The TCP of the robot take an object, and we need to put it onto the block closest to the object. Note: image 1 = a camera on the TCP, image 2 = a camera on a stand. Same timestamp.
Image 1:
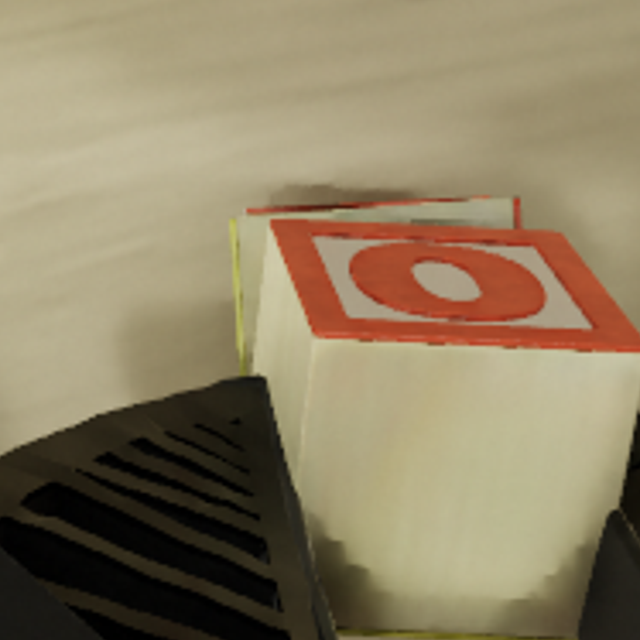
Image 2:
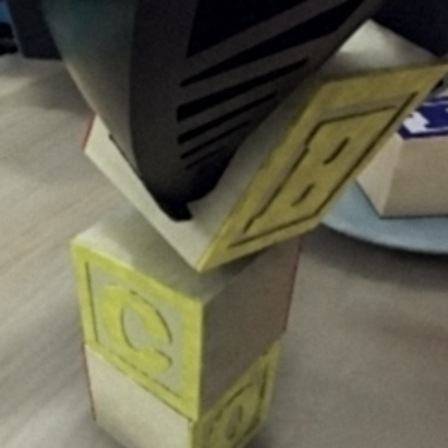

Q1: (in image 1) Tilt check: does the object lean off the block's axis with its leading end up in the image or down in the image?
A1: Up

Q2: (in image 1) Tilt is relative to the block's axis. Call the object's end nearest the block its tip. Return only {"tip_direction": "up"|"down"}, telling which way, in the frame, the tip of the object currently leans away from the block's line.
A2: {"tip_direction": "up"}

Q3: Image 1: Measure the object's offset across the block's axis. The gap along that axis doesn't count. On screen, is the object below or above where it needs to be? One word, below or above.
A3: below

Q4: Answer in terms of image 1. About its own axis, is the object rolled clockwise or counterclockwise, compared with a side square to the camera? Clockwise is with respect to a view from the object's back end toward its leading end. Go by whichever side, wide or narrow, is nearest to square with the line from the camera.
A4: Clockwise

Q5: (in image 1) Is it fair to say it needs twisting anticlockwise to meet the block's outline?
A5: Yes

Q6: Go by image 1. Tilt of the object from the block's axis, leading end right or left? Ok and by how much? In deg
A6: 10° left

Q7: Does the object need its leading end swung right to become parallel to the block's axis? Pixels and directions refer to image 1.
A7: Yes
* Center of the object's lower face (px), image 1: [395, 362]
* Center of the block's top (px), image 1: [382, 342]
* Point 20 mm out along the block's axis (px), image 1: [384, 351]
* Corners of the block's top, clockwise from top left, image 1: [232, 218], [519, 197], [537, 470], [250, 483]
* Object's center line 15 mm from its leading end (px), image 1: [425, 426]
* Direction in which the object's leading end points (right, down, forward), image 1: [0.03, -0.38, 0.92]
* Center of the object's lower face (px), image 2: [197, 188]
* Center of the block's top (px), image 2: [184, 227]
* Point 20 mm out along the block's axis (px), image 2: [185, 121]
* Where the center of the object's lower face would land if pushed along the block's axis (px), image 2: [195, 228]
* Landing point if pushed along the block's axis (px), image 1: [393, 358]
